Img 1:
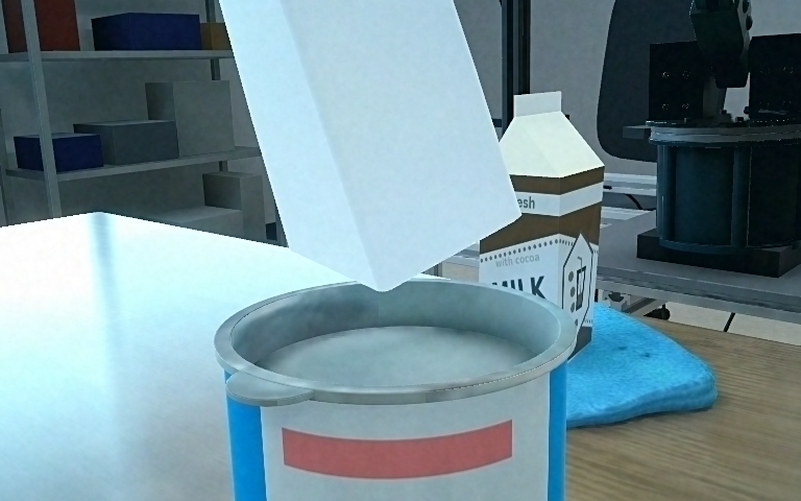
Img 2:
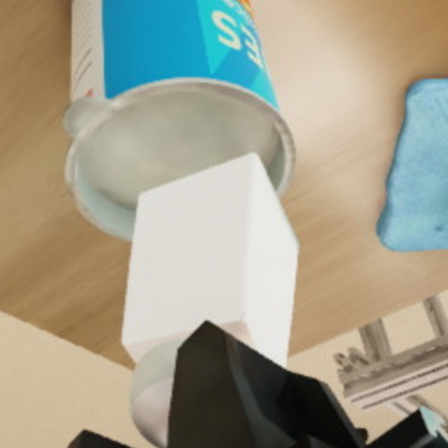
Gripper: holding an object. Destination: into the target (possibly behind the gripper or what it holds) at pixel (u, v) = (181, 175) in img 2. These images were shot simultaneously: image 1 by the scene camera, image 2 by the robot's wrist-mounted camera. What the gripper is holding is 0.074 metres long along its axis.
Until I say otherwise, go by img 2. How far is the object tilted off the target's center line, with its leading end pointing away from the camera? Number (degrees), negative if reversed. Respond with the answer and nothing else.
17

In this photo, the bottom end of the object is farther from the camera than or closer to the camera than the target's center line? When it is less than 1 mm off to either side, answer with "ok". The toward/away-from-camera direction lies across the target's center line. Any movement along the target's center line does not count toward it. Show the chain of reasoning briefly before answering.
Img 2: leading end at (216, 219), target at (181, 175)
Img 1: leading end at (399, 235), target at (395, 323)
Let g be the gap along the axis, d the offset away from img 2's camera, and s the offset to the right in img 2
s ≈ 8.2 mm
In img 2 it looks 13.3 mm out along the axis: 0.72 g + 0.7 d - 0.02 s = 13.3
In img 1 it looks 1.4 mm across the axis (right is positive): 0.97 d - 0.26 s = 1.4
Solving: g = 15.2 mm, d = 3.6 mm
=> Farther

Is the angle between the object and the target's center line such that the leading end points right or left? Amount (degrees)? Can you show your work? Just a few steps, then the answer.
Leading end at (216, 219)
30 mm back along its center line: (210, 287)
If it were straight, that would be at (231, 309)
The difference has a component of 18.0 px left
At about 4.05 px/mm, that's 18.0 / 4.05 = 4.4 mm
Its rear end leans asin(4.4 / 30) = 8° that way, so its leading end points right
=> 8° right

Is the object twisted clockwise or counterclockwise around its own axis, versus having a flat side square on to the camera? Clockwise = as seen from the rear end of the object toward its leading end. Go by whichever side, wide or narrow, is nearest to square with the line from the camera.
Counterclockwise

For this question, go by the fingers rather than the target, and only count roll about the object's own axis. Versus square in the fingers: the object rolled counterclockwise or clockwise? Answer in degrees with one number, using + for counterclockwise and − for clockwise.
-31
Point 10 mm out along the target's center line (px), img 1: (393, 272)
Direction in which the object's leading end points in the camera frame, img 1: [0.27, 0.87, 0.43]
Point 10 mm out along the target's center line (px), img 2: (184, 201)
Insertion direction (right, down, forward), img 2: [-0.09, -0.79, 0.61]
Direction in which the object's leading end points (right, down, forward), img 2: [0.10, -0.60, 0.80]
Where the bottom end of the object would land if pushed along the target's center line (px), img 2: (210, 179)
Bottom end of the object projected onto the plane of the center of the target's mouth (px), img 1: (401, 309)

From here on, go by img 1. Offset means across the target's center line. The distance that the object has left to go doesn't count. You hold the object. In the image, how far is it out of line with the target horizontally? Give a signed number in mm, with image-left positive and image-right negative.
-1.4 mm

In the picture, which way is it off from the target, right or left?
right
